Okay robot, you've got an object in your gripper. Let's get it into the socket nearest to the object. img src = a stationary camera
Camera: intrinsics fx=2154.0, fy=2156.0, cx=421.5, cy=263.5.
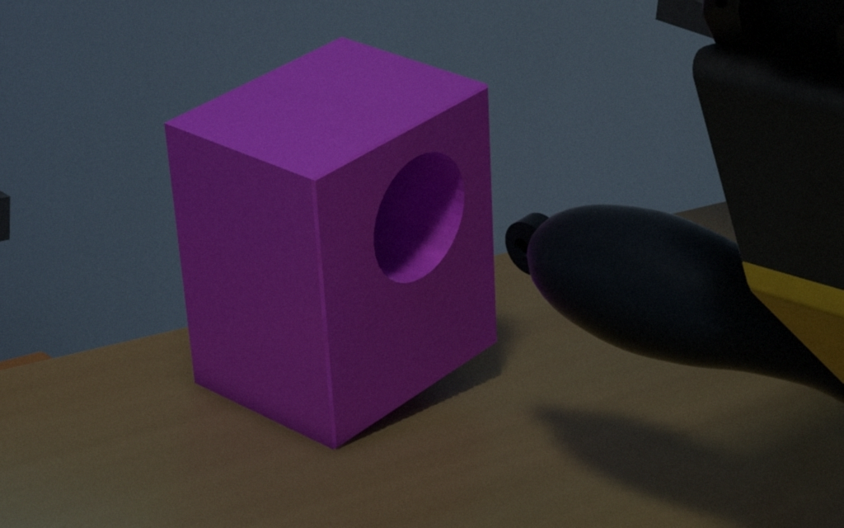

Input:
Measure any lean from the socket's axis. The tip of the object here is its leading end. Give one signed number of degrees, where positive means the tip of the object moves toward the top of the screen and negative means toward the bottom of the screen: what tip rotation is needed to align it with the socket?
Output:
2

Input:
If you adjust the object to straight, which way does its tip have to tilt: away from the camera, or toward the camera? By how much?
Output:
Toward the camera, 2 degrees

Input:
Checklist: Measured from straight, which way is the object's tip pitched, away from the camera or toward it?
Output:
The tip is pitched 2° away from the camera.

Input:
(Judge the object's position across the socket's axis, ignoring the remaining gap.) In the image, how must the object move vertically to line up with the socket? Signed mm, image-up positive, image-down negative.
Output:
-3.2 mm

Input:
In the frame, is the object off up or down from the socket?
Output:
up

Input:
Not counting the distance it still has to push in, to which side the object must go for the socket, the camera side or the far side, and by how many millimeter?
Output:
To the far side, 3.1 mm.
